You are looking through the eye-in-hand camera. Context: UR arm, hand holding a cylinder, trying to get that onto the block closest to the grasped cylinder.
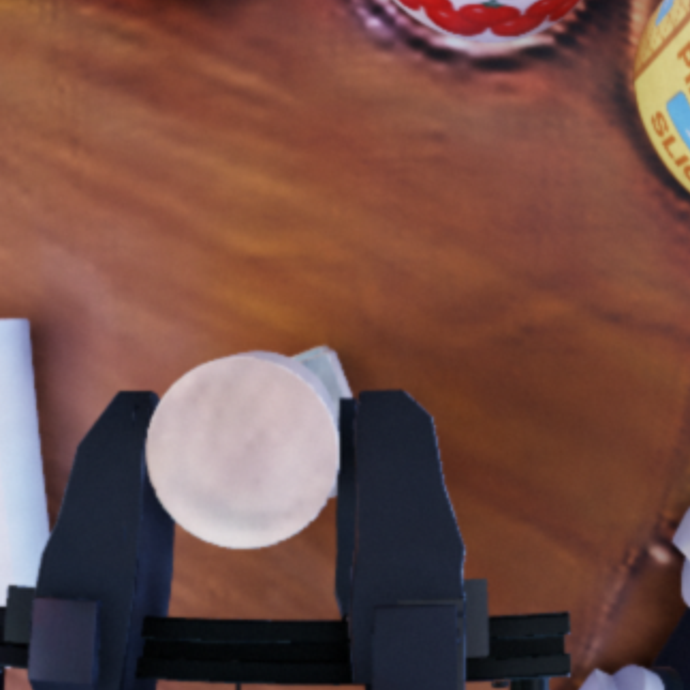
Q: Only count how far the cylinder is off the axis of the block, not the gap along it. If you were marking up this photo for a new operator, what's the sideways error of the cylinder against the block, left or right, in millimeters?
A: Left, 1.9 mm

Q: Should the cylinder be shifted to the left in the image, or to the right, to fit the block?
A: It should be shifted to the right.

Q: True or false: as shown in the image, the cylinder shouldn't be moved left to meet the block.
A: True

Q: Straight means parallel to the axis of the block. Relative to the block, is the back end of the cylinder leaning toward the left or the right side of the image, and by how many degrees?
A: Toward the right side, 6 degrees

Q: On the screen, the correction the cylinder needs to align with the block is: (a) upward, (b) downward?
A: (b) downward

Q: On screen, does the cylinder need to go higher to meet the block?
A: No

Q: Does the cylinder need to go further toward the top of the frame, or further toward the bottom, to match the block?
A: Further toward the bottom
